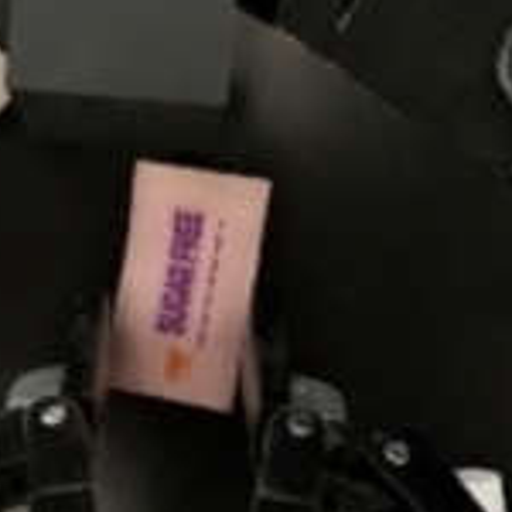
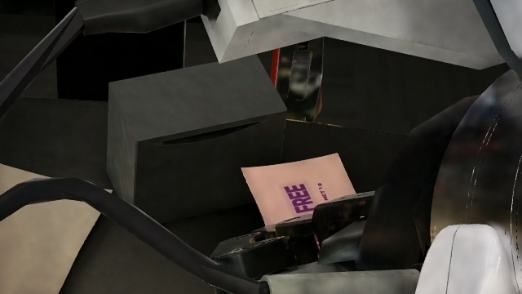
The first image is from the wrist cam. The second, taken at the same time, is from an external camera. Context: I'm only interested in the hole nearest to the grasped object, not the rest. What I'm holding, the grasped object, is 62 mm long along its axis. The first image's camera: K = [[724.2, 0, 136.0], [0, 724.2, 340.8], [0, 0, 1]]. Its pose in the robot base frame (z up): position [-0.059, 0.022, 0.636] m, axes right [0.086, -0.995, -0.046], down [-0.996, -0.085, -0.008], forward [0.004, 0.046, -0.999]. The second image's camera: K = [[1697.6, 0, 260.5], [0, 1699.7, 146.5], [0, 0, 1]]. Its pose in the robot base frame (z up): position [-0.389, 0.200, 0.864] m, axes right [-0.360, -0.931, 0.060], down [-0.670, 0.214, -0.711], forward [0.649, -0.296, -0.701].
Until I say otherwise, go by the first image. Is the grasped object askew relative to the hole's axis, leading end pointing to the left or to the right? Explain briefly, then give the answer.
Leading end at [203, 170]
50 mm back along its center line: [173, 358]
If it were straight, that would be at [187, 359]
The difference has a component of 13.5 px to the left
At about 3.8 px/mm, that's 13.5 / 3.8 = 3.6 mm
Its rear end leans asin(3.6 / 50) = 4° that way, so its leading end points to the right
=> right
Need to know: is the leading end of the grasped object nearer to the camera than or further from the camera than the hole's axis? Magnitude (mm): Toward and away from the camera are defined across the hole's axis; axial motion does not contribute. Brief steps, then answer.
The first image: leading end at [203, 170], hole at [114, 102]
The second image: leading end at [289, 161], hole at [211, 135]
Let g be the gap along the axis, d the offset away from the first image's camera, and s the offset to the right in the first image
s ≈ 24.4 mm
In the first image it looks 14.4 mm out along the axis: 0.95 g + 0.31 d - 0.02 s = 14.4
In the second image it looks 19.9 mm across the axis (right is positive): -0.4 d + 0.92 s = 19.9
Solving: g = 13.6 mm, d = 6.4 mm
=> further, 6.4 mm
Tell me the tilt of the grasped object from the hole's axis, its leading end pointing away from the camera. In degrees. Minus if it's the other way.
-1
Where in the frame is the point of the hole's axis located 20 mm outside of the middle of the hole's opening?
[108, 181]
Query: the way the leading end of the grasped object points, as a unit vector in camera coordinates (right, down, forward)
[0.16, -0.99, -0.02]
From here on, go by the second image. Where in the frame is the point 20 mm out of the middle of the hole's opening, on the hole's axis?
[231, 174]
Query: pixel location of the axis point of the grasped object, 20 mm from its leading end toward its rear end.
[307, 202]
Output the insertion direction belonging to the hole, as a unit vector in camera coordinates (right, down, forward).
[-0.36, -0.67, 0.65]
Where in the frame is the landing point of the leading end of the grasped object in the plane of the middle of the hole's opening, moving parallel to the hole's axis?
[275, 135]
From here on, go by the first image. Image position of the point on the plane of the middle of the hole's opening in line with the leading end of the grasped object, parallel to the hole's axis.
[208, 118]
